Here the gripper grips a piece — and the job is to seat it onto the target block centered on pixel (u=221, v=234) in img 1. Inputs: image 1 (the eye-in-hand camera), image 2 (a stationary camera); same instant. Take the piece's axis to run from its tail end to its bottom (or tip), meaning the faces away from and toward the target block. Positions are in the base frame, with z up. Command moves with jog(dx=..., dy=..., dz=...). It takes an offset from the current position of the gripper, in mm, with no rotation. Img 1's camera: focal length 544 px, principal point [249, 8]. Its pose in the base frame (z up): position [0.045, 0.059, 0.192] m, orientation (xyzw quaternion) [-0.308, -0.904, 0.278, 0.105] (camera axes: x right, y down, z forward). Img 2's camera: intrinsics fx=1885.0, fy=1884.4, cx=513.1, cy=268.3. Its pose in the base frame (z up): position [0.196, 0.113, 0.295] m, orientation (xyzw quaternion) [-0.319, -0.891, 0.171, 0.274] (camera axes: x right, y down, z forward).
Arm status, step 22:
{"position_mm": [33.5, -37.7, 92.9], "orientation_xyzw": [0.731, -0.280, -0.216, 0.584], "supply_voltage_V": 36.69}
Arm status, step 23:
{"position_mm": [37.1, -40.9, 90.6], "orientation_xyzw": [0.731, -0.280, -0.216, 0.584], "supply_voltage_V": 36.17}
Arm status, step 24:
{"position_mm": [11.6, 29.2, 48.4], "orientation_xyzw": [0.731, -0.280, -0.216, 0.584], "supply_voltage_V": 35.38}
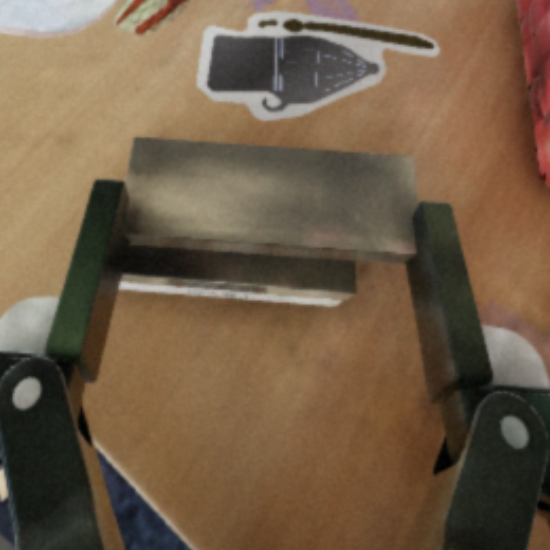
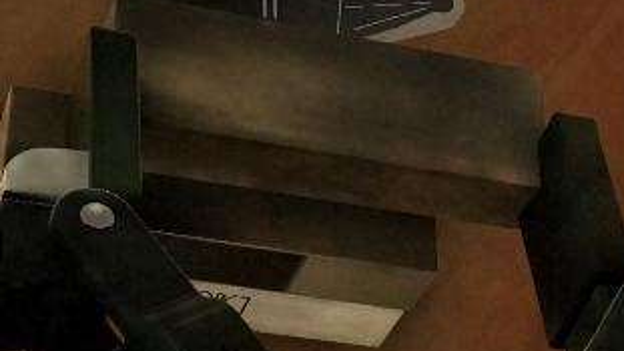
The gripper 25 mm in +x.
jog(dx=25.0, dy=0.0, dz=0.0)

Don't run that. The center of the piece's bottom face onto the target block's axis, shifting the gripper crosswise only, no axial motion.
jog(dx=13.8, dy=-3.6, dz=0.0)

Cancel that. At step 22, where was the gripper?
[33.5, -37.7, 92.9]
